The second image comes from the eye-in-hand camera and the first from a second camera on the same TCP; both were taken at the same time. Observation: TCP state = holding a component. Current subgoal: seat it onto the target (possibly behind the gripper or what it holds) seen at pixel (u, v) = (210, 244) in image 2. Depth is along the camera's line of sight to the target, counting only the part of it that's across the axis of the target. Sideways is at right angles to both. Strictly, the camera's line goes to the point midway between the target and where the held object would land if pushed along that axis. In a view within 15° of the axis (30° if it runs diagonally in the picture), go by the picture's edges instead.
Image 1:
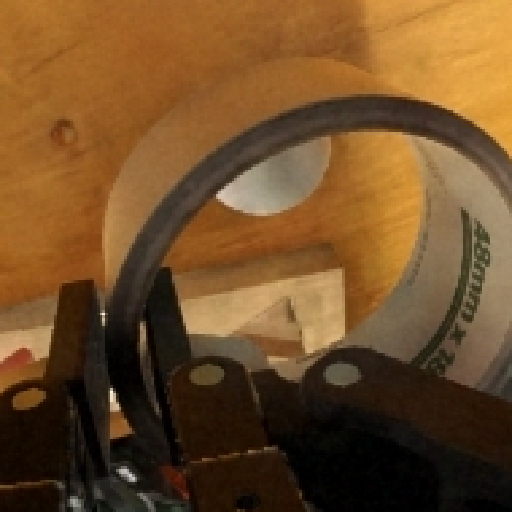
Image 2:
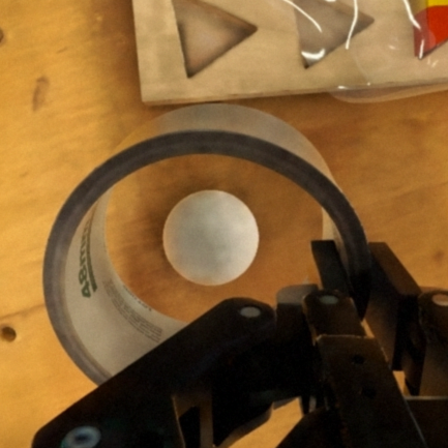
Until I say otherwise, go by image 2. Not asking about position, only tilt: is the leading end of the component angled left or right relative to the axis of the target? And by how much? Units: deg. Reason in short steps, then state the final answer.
Leading end at [212, 228]
30 mm back along its center line: [206, 262]
If it were straight, that would be at [212, 239]
The difference has a component of 5.8 px left
At about 3.26 px/mm, that's 5.8 / 3.26 = 1.8 mm
Its tail end leans asin(1.8 / 30) = 3° that way, so its leading end points right
Answer: Right, 3°
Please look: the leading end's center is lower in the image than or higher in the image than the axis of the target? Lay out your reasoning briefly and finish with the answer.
Leading end at [212, 228], target at [210, 244]
Gap along the axis ≈ 13.9 mm
Pushed straight on, it lands at [212, 224]
Its miss has a component of 19.4 px up in the image
Scale that way ≈ 2.58 px/mm
Offset = 19.4 / 2.58 = 7.5 mm
Answer: Higher
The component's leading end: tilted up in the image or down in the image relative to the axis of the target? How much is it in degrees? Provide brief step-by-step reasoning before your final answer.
Leading end at [212, 228]
30 mm back along its center line: [206, 262]
If it were straight, that would be at [212, 239]
The difference has a component of 23.2 px down in the image
At about 3.22 px/mm, that's 23.2 / 3.22 = 7.2 mm
Its tail end leans asin(7.2 / 30) = 14° that way, so its leading end points up in the image
Answer: Up, 14°
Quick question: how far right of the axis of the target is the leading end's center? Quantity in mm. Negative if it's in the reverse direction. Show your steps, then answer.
Leading end at [212, 228], target at [210, 244]
Gap along the axis ≈ 13.9 mm
Pushed straight on, it lands at [212, 224]
Its miss has a component of 1.5 px right
Scale that way ≈ 2.6 px/mm
Offset = 1.5 / 2.6 = 0.6 mm
Answer: 0.6
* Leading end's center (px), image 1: [285, 235]
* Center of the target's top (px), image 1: [275, 181]
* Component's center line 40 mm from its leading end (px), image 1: [337, 312]
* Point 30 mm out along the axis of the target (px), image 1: [302, 252]
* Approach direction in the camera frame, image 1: [-0.10, -0.52, 0.85]
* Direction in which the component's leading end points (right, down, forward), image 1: [-0.14, -0.29, 0.95]
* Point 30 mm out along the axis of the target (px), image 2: [210, 256]
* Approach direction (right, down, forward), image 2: [-0.05, -0.11, 0.99]
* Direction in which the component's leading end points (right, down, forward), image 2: [0.01, -0.35, 0.94]
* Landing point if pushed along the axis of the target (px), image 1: [274, 204]
